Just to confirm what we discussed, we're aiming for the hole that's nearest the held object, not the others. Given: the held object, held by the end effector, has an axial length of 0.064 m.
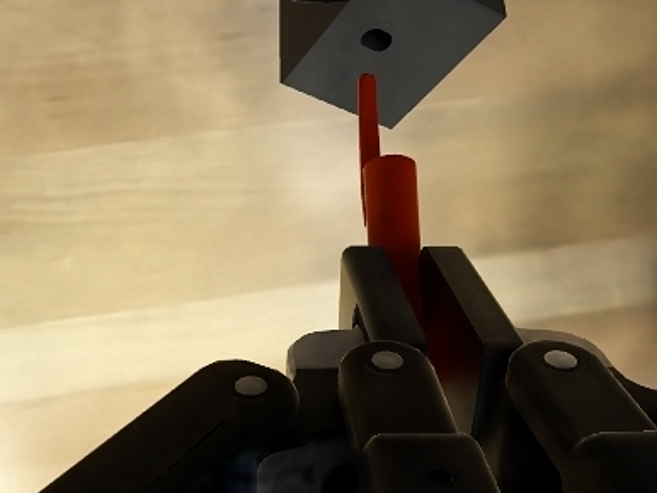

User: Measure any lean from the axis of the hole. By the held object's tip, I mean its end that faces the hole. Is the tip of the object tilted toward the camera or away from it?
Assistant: toward
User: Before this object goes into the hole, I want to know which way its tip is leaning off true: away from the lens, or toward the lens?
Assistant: Toward the lens
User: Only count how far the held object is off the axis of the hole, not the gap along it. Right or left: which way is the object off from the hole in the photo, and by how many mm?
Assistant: Left, 2.4 mm
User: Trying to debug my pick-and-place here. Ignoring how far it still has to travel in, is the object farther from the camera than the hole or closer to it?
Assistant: Farther
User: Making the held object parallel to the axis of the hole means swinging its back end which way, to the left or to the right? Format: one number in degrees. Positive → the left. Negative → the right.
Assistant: -1.0
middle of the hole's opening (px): (376, 40)
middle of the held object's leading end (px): (366, 75)
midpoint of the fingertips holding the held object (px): (394, 294)
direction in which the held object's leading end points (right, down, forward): [0.02, -0.95, 0.33]
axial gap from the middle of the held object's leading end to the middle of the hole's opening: 6.3 mm
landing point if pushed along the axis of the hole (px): (365, 52)
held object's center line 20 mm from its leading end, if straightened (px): (372, 153)
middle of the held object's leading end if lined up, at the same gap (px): (378, 63)
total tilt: 11.2 degrees
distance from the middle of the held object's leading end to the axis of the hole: 3.7 mm
